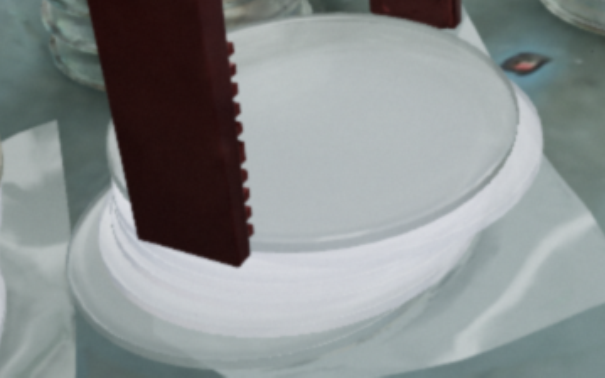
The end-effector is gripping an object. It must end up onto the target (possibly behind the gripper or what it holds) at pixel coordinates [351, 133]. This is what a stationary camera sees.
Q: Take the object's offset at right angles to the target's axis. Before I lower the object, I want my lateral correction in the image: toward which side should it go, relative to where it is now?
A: The right.

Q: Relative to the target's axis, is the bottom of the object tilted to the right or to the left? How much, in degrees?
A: 0 deg

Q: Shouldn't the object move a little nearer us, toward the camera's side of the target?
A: No

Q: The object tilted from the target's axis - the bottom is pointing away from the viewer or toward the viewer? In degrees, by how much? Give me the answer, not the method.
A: Away, 1 deg

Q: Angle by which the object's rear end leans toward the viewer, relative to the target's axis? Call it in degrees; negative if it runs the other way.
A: 1

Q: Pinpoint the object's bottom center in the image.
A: (315, 121)

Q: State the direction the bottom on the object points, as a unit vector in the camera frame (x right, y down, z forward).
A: [0.00, 0.89, 0.45]

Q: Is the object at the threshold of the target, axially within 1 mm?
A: No

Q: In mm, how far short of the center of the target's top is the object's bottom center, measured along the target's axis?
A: 9.9 mm

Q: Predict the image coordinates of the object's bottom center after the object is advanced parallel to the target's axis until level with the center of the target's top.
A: (319, 160)
